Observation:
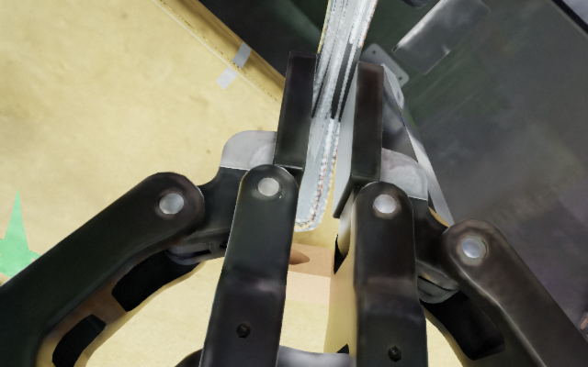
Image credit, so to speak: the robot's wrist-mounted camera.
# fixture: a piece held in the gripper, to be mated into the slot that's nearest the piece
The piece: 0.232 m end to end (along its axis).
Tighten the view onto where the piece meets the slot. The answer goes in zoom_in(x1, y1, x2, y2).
zoom_in(190, 100, 430, 340)
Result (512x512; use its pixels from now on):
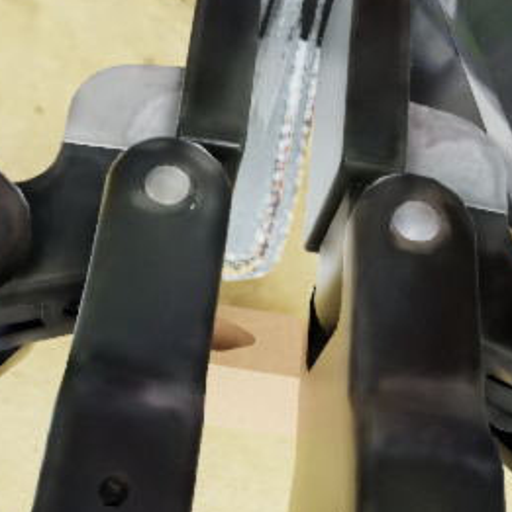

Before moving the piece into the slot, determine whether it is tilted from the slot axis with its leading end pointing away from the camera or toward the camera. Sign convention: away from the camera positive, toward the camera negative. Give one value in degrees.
0

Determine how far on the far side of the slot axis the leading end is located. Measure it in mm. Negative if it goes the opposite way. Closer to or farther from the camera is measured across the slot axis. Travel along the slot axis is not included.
-6.8

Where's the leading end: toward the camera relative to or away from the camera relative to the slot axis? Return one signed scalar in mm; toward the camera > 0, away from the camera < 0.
6.8
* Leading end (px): [217, 275]
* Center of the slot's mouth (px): [206, 332]
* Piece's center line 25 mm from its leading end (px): [239, 194]
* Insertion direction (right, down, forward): [-0.16, 0.64, 0.76]
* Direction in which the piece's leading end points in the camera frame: [-0.15, 0.63, 0.76]
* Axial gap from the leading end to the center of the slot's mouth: 31.8 mm
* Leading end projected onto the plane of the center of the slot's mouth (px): [194, 357]
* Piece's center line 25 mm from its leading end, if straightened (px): [239, 193]
